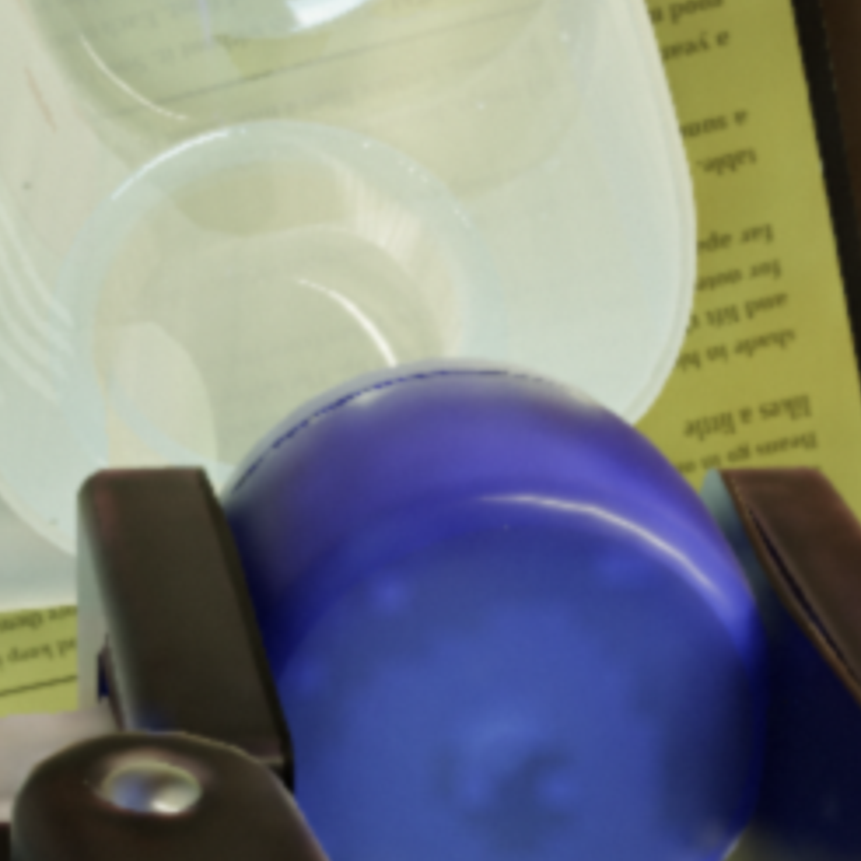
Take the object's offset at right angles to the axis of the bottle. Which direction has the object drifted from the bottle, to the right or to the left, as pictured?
It has drifted to the right.
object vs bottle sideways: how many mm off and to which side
9.2 mm, right
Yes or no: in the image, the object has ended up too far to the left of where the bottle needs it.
No
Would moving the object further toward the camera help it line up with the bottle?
No
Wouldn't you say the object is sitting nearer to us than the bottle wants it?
Yes
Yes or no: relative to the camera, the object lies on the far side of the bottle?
No
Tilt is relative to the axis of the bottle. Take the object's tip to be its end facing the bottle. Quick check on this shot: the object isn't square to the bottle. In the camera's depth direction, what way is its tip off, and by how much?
Away from the camera, 2°
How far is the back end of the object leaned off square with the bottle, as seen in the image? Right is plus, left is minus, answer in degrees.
7°
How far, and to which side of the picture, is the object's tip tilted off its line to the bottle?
7° to the left
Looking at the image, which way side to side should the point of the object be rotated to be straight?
Right
